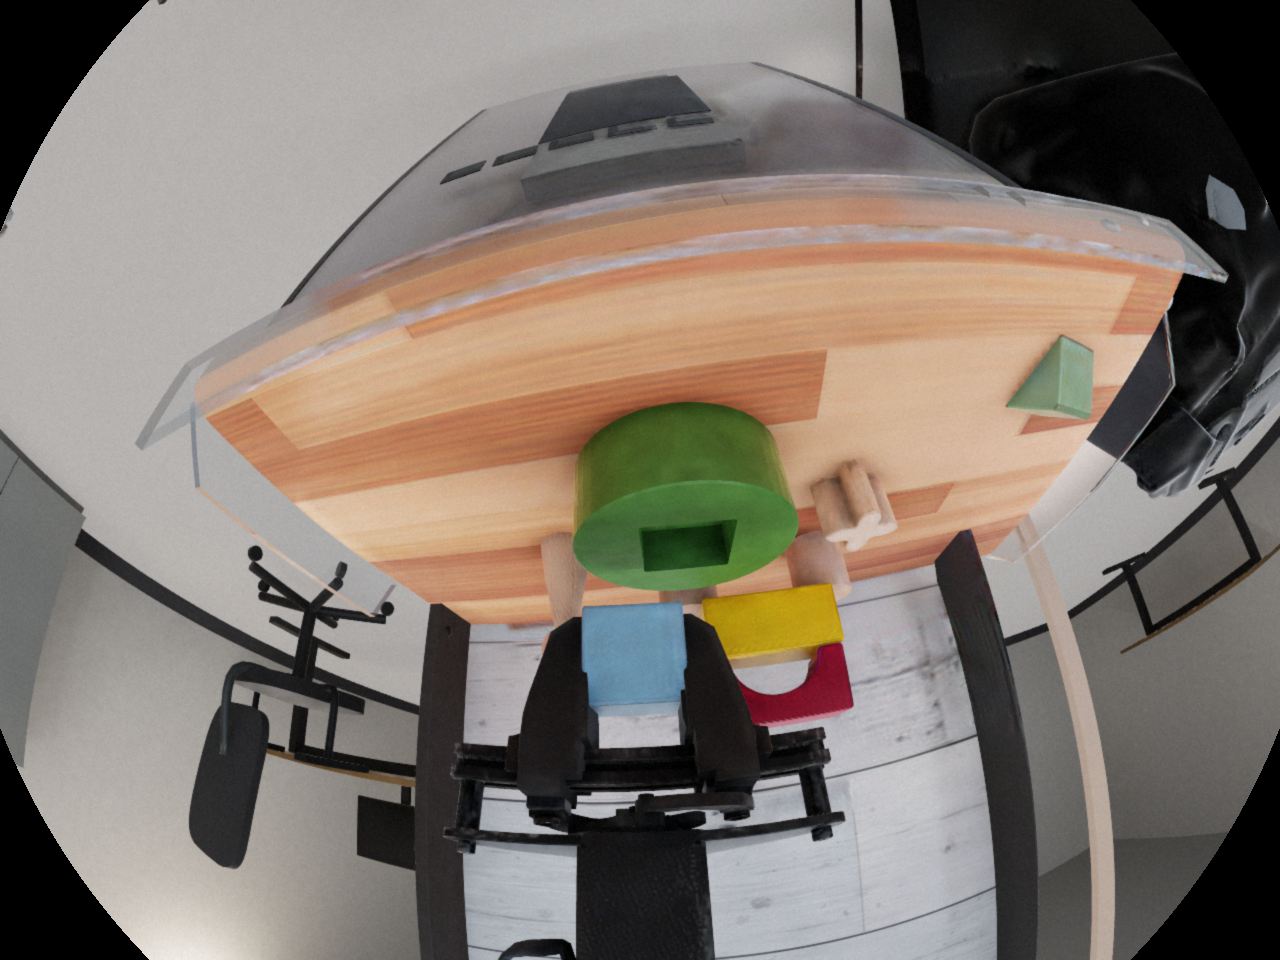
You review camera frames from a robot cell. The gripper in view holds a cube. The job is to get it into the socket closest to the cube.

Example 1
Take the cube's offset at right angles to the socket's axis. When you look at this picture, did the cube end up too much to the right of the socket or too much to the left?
left
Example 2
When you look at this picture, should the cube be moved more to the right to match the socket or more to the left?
right
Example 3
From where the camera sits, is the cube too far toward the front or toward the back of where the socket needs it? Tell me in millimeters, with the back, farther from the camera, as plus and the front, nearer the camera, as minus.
-3 mm
